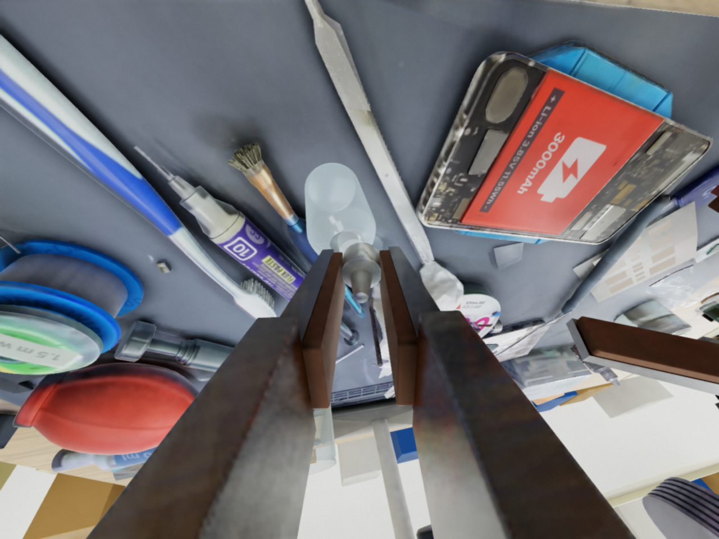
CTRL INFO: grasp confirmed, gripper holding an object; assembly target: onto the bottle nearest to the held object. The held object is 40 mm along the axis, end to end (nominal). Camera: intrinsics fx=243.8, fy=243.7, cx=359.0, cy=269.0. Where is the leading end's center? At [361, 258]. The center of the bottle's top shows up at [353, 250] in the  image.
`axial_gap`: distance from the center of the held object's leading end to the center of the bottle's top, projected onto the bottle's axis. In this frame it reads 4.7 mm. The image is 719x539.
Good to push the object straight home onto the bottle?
No. Swing the object's back end 10° right and 10° away from the camera, pivoting on its leading end. Shift the object 2 mm left and 1 mm towards the camera. Then slide it straight on.
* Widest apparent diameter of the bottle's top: 27 px
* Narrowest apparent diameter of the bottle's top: 21 px
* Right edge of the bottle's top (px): [366, 246]
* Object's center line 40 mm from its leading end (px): [359, 362]
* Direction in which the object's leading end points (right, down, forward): [0.02, -0.59, 0.81]
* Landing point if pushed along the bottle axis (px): [359, 250]
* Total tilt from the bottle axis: 15°
